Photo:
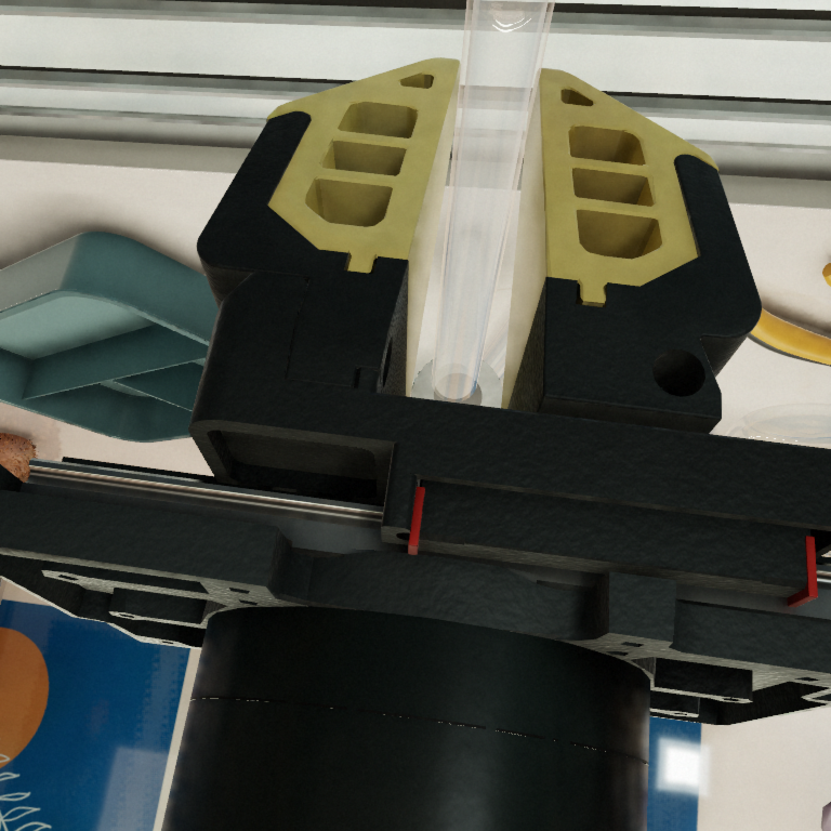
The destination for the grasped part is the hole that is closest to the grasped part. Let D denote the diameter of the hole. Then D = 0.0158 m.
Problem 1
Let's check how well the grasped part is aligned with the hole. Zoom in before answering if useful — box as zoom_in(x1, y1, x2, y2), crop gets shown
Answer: zoom_in(360, 260, 550, 450)
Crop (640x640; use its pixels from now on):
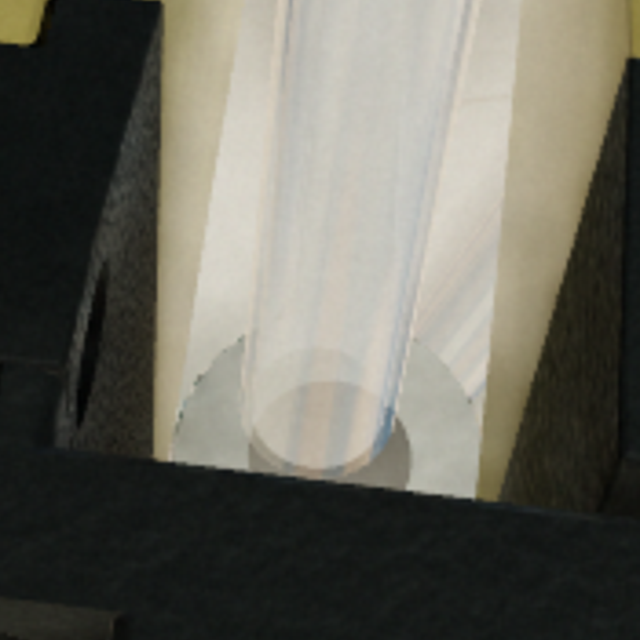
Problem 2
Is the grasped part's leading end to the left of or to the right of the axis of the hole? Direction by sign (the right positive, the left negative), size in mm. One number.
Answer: -2.0
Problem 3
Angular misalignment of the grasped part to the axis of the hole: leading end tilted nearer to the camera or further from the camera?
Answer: nearer
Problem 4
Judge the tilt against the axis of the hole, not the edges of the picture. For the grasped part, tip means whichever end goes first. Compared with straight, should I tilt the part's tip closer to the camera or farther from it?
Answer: Farther from the camera.
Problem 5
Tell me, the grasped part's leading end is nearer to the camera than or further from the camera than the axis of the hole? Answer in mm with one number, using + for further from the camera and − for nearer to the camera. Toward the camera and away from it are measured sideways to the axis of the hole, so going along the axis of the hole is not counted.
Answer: -4.3
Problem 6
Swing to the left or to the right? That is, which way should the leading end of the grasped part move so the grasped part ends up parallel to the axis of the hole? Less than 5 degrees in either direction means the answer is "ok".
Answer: ok
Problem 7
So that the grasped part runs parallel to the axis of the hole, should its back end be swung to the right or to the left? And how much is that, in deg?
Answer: right, 1 degree
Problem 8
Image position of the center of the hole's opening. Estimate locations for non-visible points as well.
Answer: (329, 457)
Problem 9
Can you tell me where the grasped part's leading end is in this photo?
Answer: (317, 408)
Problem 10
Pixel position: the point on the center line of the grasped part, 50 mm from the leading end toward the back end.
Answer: (359, 127)
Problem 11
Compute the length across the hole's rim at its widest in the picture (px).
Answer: 164 px
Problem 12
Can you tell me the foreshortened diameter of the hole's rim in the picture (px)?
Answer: 154 px
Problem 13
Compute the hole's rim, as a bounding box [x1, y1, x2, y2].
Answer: [247, 380, 411, 535]
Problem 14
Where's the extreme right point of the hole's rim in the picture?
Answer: (410, 473)
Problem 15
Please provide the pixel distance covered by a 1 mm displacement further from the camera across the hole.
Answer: 9.8
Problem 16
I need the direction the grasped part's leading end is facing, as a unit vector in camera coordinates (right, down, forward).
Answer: [-0.02, 0.37, 0.93]
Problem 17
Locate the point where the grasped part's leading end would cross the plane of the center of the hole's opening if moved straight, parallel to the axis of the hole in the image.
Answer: (300, 494)
